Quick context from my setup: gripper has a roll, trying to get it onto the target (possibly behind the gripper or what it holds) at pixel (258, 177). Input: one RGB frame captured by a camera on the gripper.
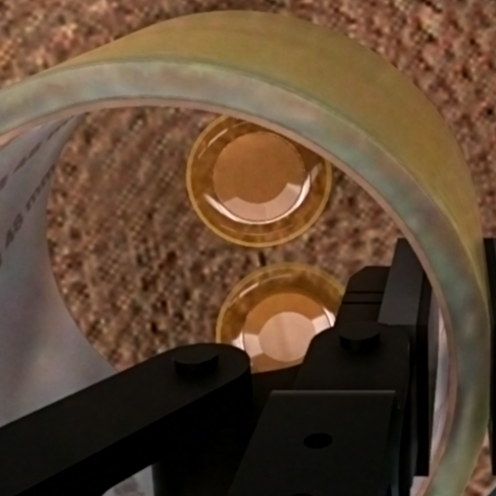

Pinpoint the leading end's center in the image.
(249,242)
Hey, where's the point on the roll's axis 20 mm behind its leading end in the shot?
(225,283)
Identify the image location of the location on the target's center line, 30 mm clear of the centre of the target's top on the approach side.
(245,192)
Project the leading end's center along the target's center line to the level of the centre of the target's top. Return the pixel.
(257,229)
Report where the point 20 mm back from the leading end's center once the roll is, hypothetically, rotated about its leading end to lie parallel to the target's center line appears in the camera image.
(239,260)
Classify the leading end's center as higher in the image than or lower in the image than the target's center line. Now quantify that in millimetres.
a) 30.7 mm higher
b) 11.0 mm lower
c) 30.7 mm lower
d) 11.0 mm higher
b
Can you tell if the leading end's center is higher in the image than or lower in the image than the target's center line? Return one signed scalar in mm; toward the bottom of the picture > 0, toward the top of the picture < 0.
11.0
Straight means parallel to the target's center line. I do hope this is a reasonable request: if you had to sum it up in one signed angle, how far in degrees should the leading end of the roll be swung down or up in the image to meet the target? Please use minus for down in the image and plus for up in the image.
-12°
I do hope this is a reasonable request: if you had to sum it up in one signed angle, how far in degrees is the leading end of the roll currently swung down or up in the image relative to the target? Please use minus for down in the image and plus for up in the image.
+12°
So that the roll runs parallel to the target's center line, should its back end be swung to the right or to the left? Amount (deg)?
7° right
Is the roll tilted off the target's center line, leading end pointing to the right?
Yes
